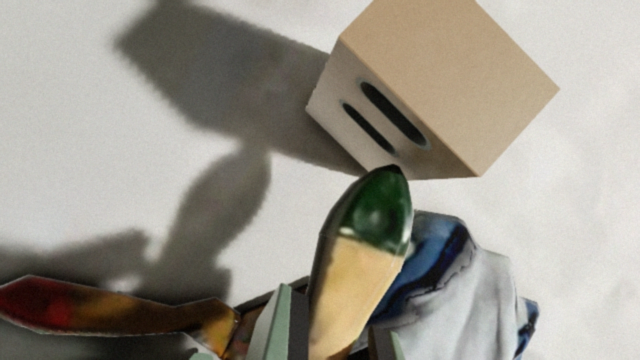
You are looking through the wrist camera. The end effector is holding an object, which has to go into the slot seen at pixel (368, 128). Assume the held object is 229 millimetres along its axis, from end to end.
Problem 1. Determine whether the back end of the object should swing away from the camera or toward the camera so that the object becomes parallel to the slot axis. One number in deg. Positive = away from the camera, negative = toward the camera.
7
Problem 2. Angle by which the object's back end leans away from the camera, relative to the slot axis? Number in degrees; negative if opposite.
-7
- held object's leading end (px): (395, 166)
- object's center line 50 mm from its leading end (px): (350, 273)
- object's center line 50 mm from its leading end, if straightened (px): (316, 250)
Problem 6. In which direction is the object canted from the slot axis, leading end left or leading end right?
left
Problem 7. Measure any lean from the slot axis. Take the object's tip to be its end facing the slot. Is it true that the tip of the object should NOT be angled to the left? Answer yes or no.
yes
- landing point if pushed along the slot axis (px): (399, 161)
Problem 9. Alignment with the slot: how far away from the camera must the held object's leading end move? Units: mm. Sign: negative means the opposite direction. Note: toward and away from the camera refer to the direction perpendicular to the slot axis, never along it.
-6
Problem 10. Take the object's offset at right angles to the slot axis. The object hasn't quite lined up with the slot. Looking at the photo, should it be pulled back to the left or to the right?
It should be pulled back to the left.
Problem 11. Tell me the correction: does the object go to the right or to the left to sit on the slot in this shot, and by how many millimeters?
To the left, 19 millimeters
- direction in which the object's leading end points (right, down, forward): [0.41, -0.89, 0.22]
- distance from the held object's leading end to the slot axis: 20 mm
